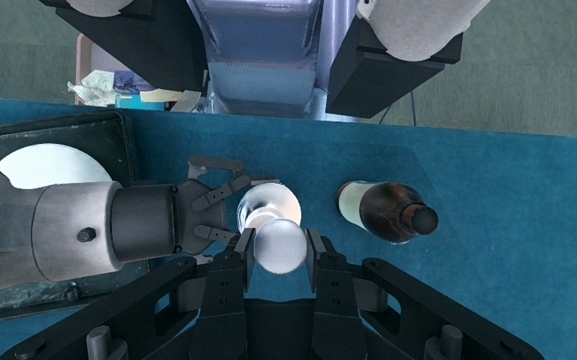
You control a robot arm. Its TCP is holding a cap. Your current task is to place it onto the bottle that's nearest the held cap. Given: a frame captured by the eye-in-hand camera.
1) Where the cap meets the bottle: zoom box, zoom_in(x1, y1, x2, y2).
zoom_in(220, 180, 350, 310)
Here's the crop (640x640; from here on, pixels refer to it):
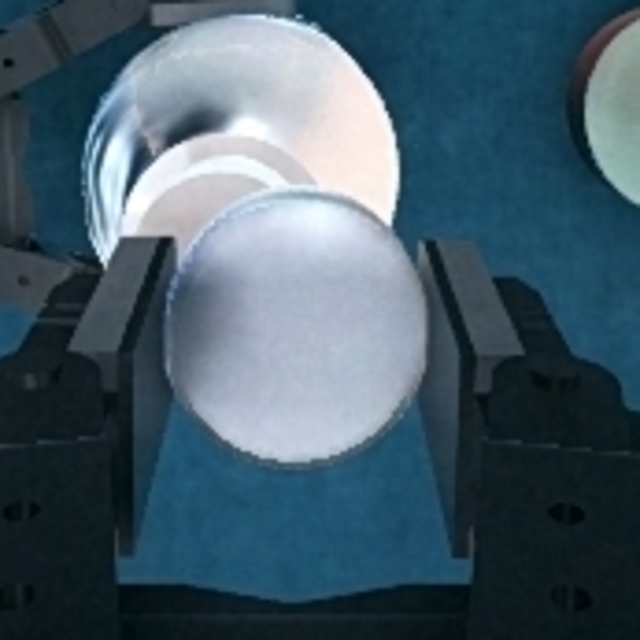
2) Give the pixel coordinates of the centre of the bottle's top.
[221, 263]
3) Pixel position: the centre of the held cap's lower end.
[296, 301]
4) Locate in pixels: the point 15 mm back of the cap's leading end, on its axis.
[296, 334]
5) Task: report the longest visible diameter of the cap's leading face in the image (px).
239 px
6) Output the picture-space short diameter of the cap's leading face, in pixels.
235 px
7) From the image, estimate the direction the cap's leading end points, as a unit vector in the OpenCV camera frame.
[-0.03, -0.01, 1.00]
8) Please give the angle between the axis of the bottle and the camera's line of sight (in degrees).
13°
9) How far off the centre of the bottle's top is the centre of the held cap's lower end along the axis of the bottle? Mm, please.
Hard to tell from nearly end-on: about 0 to 9 mm. A side view would settle it.
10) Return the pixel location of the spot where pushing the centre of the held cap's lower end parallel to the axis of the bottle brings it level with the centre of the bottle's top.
[296, 295]
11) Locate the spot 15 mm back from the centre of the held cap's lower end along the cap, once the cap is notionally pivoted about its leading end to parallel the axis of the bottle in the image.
[297, 332]
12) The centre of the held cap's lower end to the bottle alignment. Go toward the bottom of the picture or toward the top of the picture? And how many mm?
Up, 4.6 mm
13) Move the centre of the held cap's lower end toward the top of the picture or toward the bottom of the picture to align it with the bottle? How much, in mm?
Up, 4.6 mm
